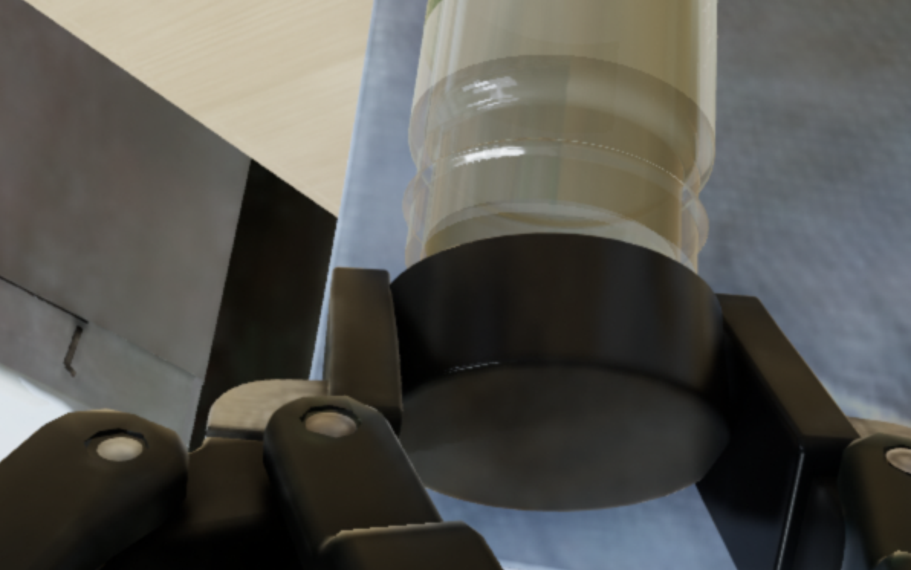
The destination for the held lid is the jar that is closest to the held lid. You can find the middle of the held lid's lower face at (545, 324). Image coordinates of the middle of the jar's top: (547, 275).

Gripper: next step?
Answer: Tilt the held lid's rear end 5° left and 5° to the far side, pivoting on its leading end. Move the held lid 0.2 cm to the far side. Then slide it straight on.
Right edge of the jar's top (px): (696, 289)
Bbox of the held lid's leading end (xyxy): [375, 230, 721, 401]
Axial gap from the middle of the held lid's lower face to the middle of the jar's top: 0.8 cm
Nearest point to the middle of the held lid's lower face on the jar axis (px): (543, 330)
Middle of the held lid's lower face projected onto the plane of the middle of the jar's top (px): (550, 268)
